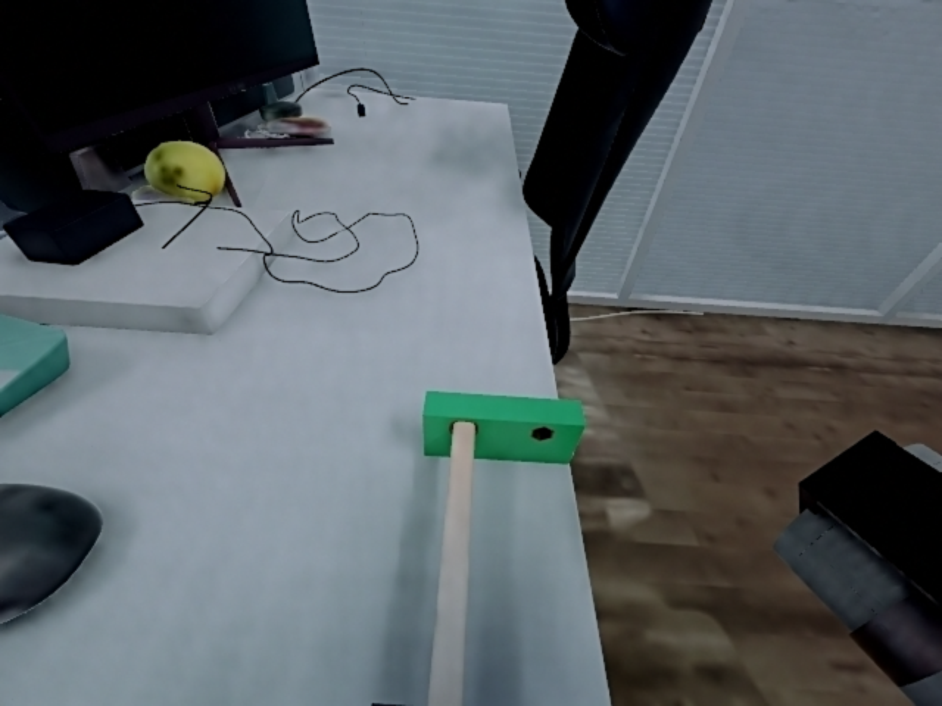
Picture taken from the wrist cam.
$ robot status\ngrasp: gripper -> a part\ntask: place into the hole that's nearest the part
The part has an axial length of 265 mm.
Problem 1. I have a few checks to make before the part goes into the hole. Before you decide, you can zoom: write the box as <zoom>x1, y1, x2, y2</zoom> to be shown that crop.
<zoom>400, 370, 550, 520</zoom>
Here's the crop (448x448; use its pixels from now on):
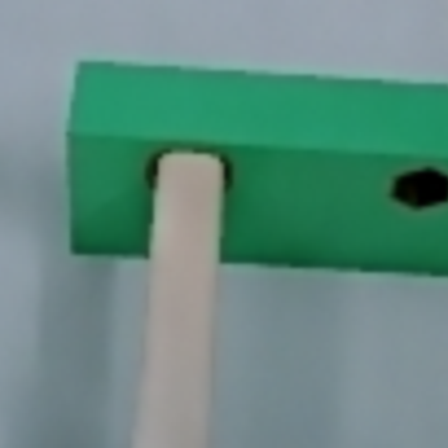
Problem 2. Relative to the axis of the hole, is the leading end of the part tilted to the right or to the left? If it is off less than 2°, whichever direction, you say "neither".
neither
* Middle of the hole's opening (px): (189, 174)
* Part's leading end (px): (190, 170)
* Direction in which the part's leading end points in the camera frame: [0.04, -0.68, 0.73]
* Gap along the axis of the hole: 0.08 cm
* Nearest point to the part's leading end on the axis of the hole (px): (189, 177)
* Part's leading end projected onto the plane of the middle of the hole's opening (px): (190, 166)
